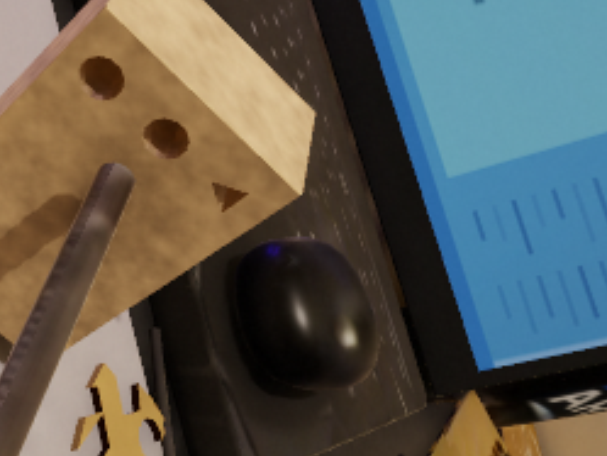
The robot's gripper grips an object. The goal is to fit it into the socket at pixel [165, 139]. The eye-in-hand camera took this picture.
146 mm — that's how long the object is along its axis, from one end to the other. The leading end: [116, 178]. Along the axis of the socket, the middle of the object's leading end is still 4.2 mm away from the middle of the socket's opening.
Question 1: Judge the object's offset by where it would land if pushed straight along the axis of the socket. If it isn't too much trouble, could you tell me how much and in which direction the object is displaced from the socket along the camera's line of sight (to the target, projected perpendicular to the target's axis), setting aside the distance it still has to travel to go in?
9.8 mm away from the camera
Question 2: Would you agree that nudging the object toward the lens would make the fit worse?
No
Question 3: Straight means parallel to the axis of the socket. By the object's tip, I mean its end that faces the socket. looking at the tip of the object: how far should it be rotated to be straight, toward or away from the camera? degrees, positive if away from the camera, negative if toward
+8°
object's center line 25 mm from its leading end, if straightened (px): [81, 256]
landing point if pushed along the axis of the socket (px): [121, 166]
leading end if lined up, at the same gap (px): [161, 150]
